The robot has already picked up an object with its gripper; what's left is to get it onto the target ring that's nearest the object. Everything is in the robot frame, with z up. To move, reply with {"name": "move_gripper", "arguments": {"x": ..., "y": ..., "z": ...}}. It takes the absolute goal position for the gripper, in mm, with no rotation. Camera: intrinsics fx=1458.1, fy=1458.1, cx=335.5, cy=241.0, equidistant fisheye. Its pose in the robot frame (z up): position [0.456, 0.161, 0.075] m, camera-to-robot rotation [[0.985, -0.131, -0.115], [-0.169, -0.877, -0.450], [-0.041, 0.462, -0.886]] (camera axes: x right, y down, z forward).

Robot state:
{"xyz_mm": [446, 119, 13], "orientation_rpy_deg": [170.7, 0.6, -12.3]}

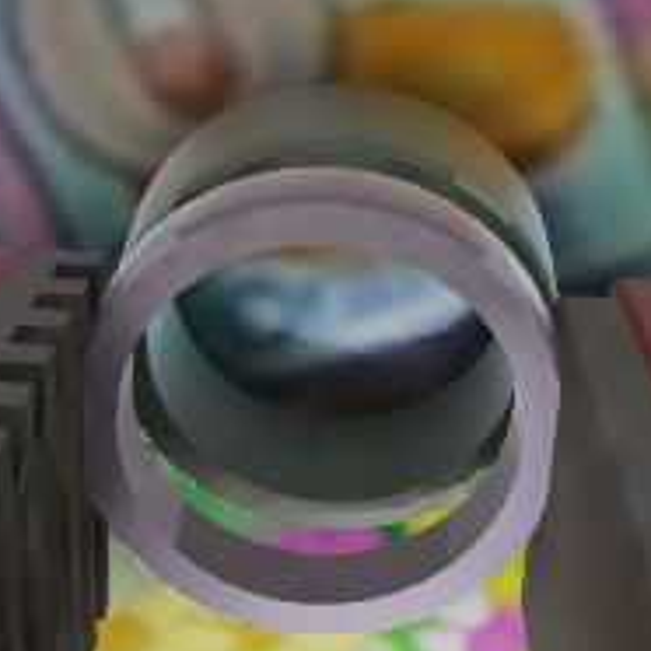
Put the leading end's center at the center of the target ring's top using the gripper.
{"name": "move_gripper", "arguments": {"x": 446, "y": 119, "z": 9}}
